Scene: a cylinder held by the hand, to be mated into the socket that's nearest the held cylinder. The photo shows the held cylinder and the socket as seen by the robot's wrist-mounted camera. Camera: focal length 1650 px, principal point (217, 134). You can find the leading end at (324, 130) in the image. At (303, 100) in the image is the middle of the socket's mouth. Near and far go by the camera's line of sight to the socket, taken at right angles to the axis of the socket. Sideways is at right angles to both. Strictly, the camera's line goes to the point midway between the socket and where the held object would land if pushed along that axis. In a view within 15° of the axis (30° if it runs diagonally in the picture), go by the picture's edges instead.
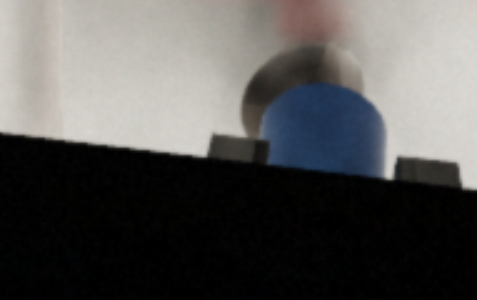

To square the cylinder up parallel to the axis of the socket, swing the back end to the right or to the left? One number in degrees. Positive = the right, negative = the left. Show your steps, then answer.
Leading end at (324, 130)
10 mm back along its center line: (319, 183)
If it were straight, that would be at (353, 173)
The difference has a component of 34.0 px to the left
At about 8.27 px/mm, that's 34.0 / 8.27 = 4.1 mm
Its back end leans asin(4.1 / 10) = 24° that way, so its leading end points to the right
Final answer: 24

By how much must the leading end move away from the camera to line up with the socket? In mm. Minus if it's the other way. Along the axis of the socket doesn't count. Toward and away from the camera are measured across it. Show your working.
Leading end at (324, 130), socket at (303, 100)
Gap along the axis ≈ 7.0 mm
Pushed straight in, it lands at (304, 103)
Its miss has a component of 2.3 px further from the camera
Scale that way ≈ 6.15 px/mm
Offset = 2.3 / 6.15 = 0.4 mm
Final answer: -0.4

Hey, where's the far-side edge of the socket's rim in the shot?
(332, 142)

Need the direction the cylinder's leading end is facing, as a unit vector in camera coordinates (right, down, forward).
[0.11, -0.64, 0.76]
